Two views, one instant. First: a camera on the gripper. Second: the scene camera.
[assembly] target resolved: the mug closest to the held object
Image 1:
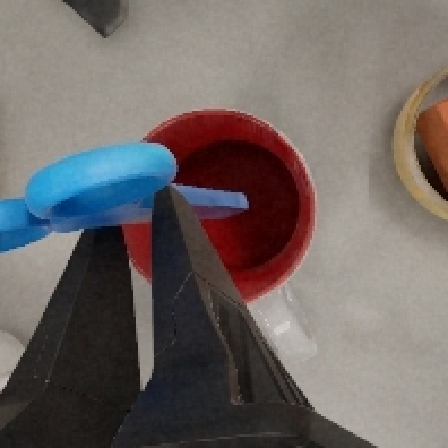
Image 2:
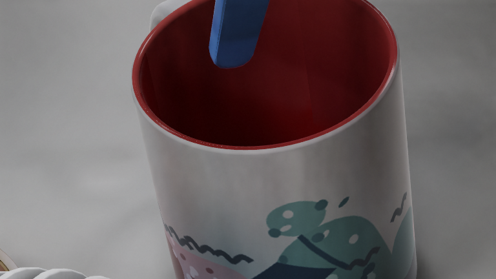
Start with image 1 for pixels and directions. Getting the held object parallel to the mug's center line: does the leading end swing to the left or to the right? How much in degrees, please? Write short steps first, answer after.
Leading end at (236, 206)
50 mm back along its center line: (175, 205)
If it were straight, that would be at (222, 209)
The difference has a component of 47.5 px to the left
At about 3.17 px/mm, that's 47.5 / 3.17 = 15.0 mm
Its back end leans asin(15.0 / 50) = 17° that way, so its leading end points to the right
Answer: 17° left

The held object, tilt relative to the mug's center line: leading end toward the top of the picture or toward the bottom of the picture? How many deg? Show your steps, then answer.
Leading end at (236, 206)
50 mm back along its center line: (175, 205)
If it were straight, that would be at (222, 209)
The difference has a component of 3.5 px toward the top of the picture
At about 3.18 px/mm, that's 3.5 / 3.18 = 1.1 mm
Its back end leans asin(1.1 / 50) = 1° that way, so its leading end points toward the bottom of the picture
Answer: 1° down

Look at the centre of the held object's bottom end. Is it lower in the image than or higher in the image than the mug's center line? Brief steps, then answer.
Leading end at (236, 206), mug at (209, 208)
Gap along the axis ≈ 0.7 mm
Pushed straight in, it lands at (236, 206)
Its miss has a component of 2.1 px toward the top of the picture
Scale that way ≈ 2.48 px/mm
Offset = 2.1 / 2.48 = 0.8 mm
Answer: Higher

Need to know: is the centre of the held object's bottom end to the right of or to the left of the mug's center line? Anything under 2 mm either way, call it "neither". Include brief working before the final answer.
Leading end at (236, 206), mug at (209, 208)
Gap along the axis ≈ 0.7 mm
Pushed straight in, it lands at (236, 206)
Its miss has a component of 27.2 px to the right
Scale that way ≈ 2.51 px/mm
Offset = 27.2 / 2.51 = 10.8 mm
Answer: Right
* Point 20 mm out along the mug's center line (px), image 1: (202, 209)
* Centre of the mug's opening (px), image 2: (263, 59)
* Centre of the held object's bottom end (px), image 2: (228, 63)
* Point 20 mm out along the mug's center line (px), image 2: (255, 7)
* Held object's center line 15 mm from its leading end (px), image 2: (236, 25)
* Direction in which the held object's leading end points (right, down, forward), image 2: [-0.18, 0.73, 0.67]
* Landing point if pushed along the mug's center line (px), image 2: (228, 65)
